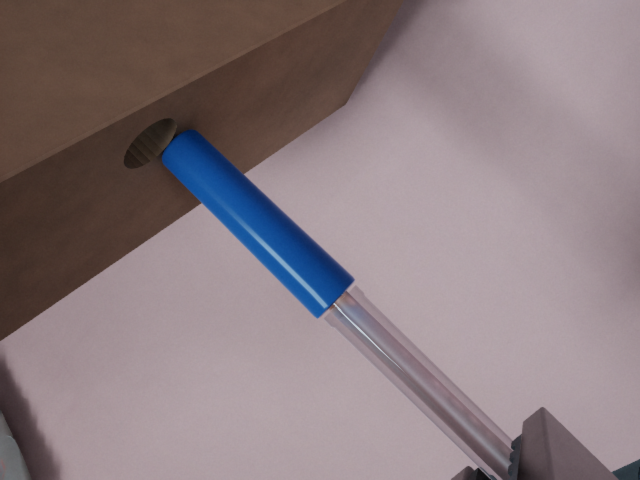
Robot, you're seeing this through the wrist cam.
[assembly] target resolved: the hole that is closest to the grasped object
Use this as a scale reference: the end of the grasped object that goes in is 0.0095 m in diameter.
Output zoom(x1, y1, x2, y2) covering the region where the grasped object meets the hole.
zoom(80, 70, 300, 290)
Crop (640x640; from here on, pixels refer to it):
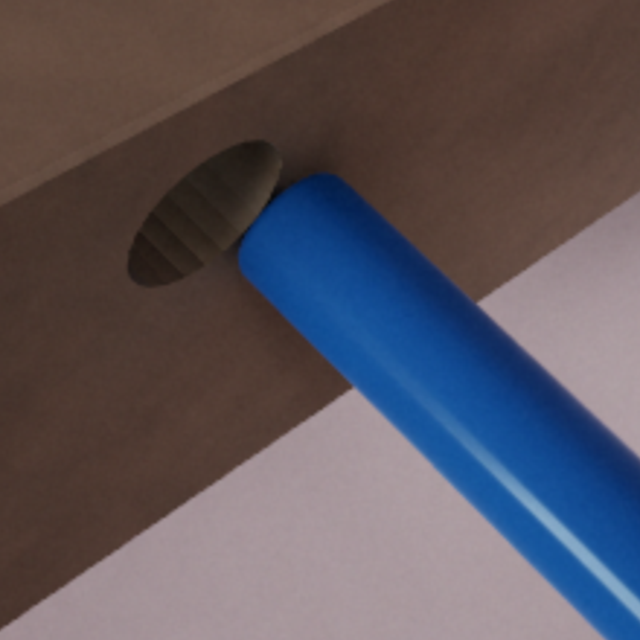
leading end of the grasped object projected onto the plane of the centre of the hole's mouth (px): (281, 216)
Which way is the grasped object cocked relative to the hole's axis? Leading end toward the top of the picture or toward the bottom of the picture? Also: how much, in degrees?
down, 1°
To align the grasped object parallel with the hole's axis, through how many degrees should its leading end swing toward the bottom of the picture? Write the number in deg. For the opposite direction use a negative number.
-1
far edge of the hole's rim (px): (234, 241)
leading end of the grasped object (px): (283, 217)
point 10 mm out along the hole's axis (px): (321, 331)
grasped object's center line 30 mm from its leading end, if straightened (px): (615, 548)
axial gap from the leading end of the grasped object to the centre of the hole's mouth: 0.2 mm
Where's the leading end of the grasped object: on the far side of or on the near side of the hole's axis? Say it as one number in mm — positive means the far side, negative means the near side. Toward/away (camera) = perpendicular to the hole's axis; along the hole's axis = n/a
+8.0
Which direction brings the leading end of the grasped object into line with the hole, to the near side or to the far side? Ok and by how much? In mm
near side, 8.0 mm
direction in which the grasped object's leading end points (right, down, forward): [-0.72, -0.69, 0.10]
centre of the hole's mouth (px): (206, 215)
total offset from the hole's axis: 8.6 mm
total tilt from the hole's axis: 1°
